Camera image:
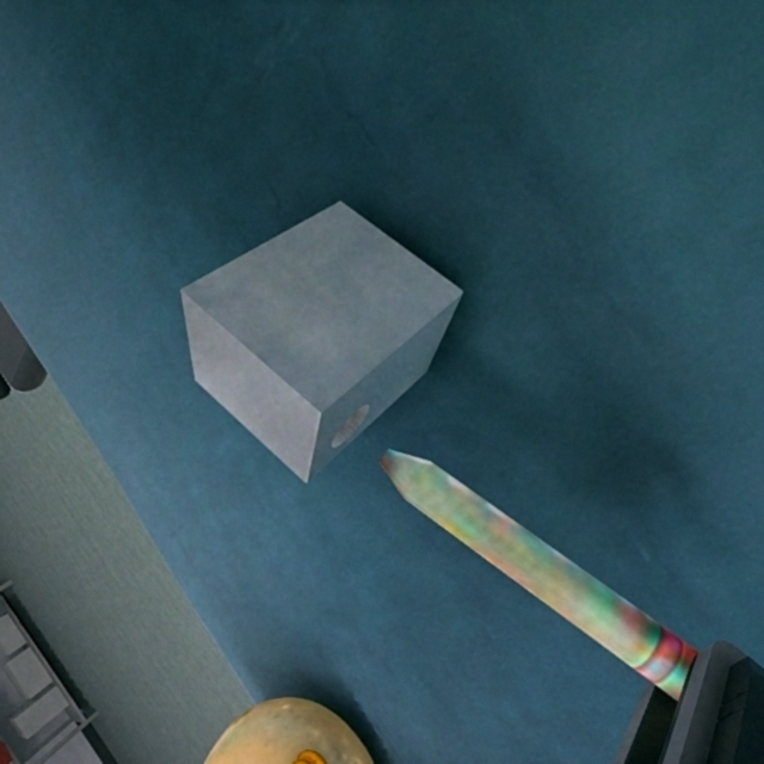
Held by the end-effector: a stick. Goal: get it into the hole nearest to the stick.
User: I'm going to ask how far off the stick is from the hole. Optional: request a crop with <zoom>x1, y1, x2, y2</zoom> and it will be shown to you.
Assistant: <zoom>260, 360, 520, 620</zoom>
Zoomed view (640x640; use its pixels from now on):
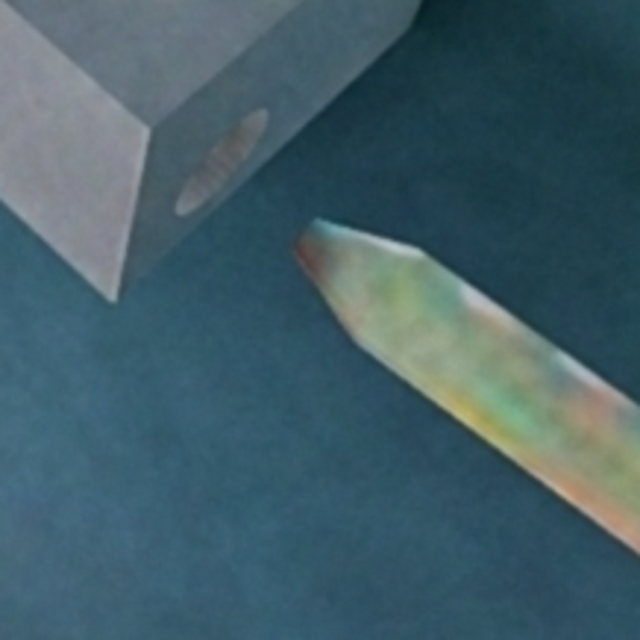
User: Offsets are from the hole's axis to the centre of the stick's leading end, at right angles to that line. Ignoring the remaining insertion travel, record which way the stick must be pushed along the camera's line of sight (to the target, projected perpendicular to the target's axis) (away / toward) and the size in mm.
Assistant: Away, 4 mm
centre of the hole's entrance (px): (222, 162)
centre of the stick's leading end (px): (303, 234)
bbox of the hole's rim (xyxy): [175, 108, 268, 215]
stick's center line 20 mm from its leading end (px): (460, 348)
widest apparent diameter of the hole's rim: 137 px
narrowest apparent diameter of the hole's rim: 32 px
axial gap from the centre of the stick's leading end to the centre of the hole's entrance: 13 mm
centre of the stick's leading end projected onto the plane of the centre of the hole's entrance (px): (214, 156)
